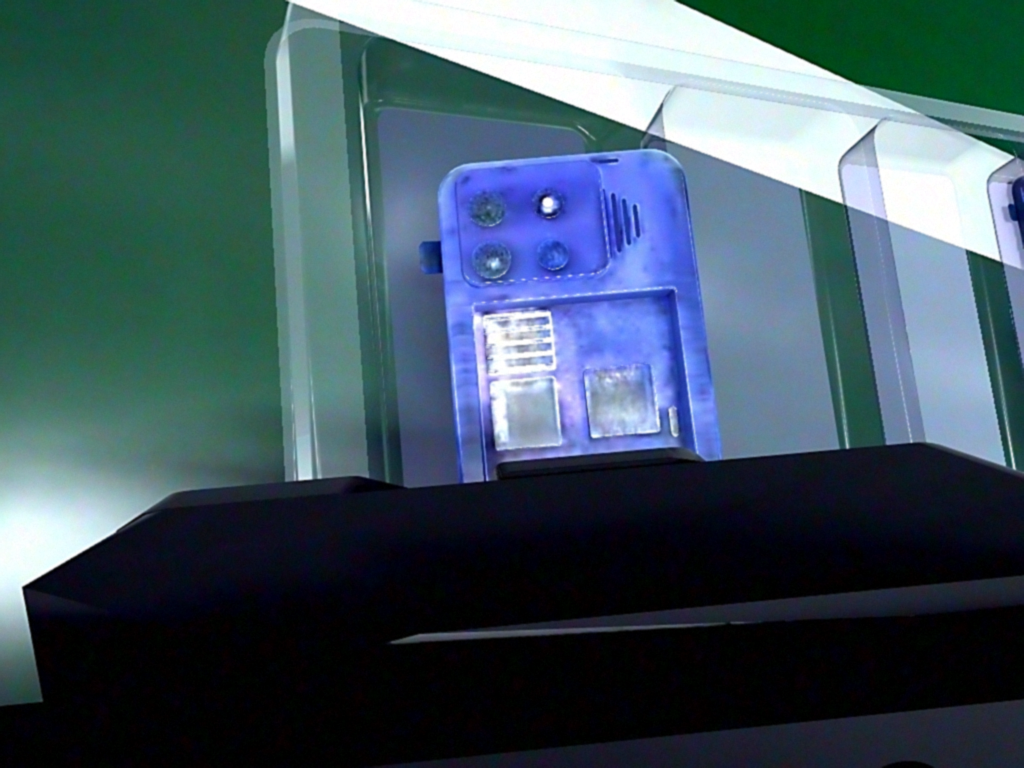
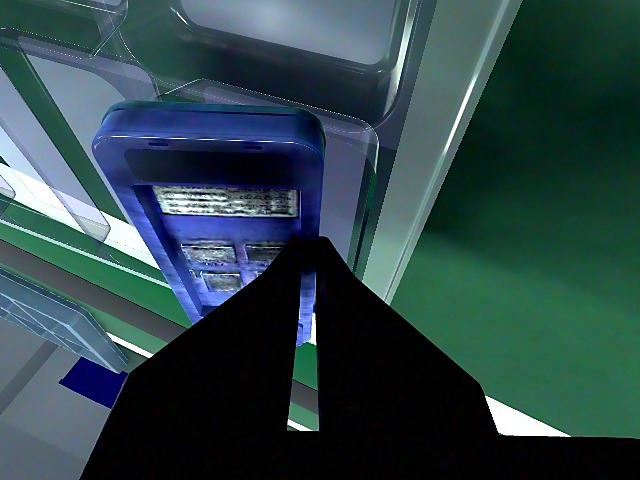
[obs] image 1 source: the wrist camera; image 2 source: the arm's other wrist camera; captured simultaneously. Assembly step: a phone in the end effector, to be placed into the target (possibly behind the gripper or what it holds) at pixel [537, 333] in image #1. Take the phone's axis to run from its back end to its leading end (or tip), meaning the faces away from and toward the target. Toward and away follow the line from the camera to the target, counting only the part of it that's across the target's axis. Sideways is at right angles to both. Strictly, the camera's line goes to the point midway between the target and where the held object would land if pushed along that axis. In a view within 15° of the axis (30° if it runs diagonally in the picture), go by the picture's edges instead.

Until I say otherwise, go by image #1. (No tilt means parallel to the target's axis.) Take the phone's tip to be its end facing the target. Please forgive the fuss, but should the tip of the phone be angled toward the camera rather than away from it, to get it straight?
Yes

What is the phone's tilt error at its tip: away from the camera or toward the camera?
The tip is off by 21° away from the camera.

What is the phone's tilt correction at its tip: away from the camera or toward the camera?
The tip needs 21° toward the camera.

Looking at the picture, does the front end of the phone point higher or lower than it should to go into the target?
lower

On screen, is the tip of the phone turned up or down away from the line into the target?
down

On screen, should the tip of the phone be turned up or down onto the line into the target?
up

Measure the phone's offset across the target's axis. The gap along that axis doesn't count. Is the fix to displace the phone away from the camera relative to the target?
Yes

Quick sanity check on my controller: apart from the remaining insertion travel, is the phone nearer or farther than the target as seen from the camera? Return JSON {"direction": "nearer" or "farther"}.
{"direction": "nearer"}

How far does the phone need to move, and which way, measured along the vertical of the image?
30 mm toward the top

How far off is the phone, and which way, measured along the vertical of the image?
30 mm toward the bottom
